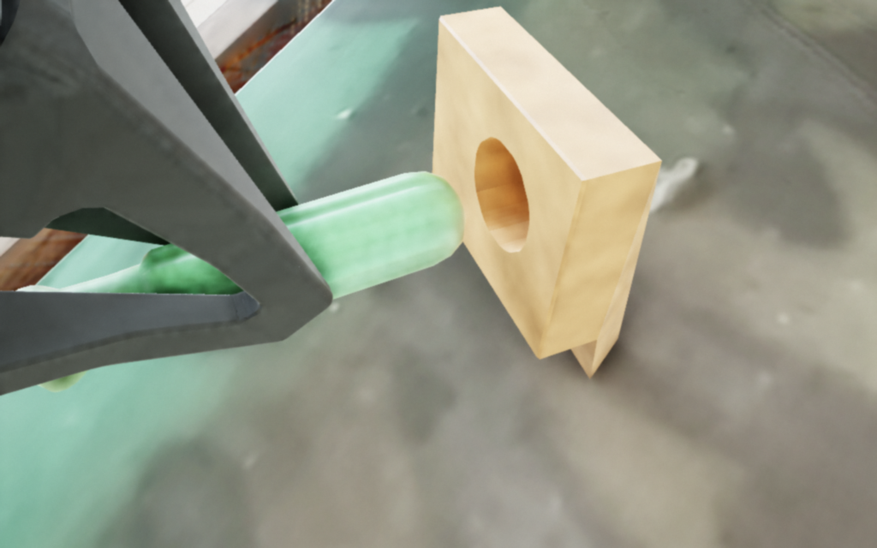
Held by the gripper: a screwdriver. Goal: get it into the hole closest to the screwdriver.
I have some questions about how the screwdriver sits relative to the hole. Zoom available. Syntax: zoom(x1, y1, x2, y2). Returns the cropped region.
zoom(130, 0, 620, 490)
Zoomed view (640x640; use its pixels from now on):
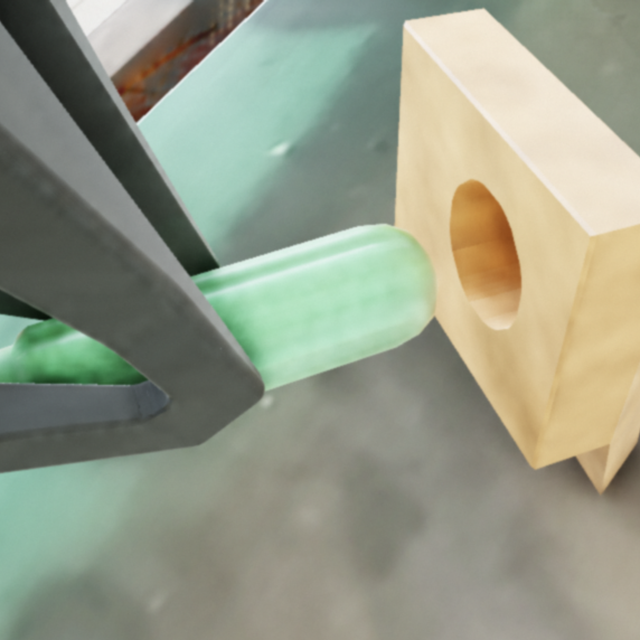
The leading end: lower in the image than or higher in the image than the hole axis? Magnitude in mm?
0 mm
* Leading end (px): (430, 270)
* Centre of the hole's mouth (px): (483, 256)
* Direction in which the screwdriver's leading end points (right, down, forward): [0.93, -0.31, 0.21]
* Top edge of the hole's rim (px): (464, 180)
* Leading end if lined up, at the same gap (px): (438, 267)
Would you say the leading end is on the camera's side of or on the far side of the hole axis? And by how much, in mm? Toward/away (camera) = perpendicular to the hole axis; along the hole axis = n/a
3 mm to the far side
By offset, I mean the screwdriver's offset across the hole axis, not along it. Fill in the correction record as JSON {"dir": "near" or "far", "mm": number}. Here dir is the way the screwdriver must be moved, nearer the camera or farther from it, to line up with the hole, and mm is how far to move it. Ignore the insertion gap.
{"dir": "near", "mm": 3}
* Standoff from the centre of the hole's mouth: 8 mm
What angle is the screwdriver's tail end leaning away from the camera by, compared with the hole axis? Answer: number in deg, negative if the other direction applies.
5
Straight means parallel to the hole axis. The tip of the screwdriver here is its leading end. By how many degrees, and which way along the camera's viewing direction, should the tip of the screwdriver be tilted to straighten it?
5° away from the camera
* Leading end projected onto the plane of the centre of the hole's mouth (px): (474, 258)
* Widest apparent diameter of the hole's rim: 154 px
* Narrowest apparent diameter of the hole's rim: 63 px
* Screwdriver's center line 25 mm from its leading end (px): (277, 318)
